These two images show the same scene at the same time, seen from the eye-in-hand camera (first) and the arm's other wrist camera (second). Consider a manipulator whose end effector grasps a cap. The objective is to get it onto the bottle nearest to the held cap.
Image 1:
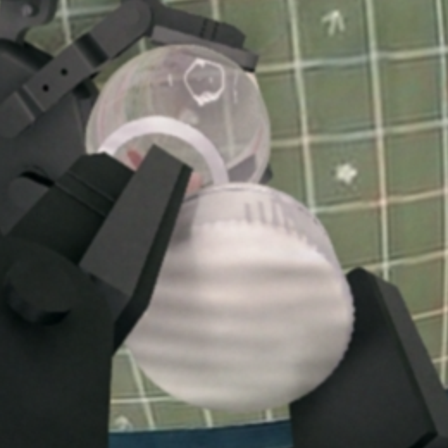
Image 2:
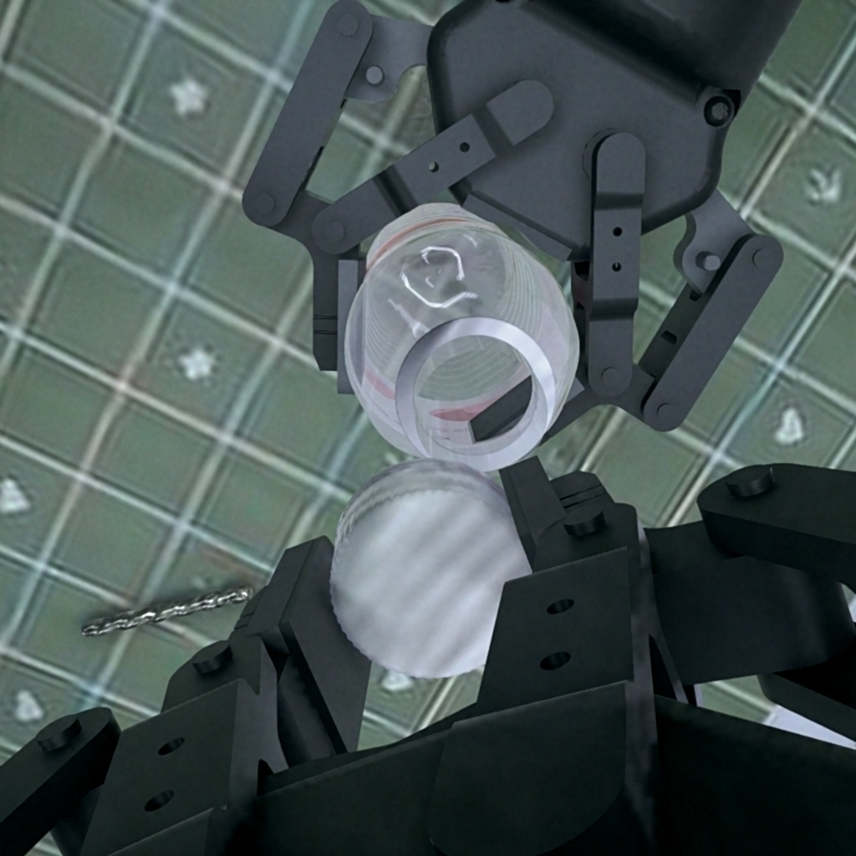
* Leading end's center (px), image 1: (236, 275)
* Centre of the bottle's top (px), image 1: (158, 186)
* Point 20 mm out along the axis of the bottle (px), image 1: (146, 217)
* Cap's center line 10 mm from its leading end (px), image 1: (237, 308)
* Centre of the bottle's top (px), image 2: (475, 397)
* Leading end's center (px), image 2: (430, 546)
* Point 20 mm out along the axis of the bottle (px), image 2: (483, 424)
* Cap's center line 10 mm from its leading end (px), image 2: (432, 572)
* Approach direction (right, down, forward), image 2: [-0.03, -0.29, 0.96]
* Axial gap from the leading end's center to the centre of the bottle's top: 43.6 mm
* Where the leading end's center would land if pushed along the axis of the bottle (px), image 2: (423, 462)
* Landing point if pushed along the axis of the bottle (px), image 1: (234, 188)
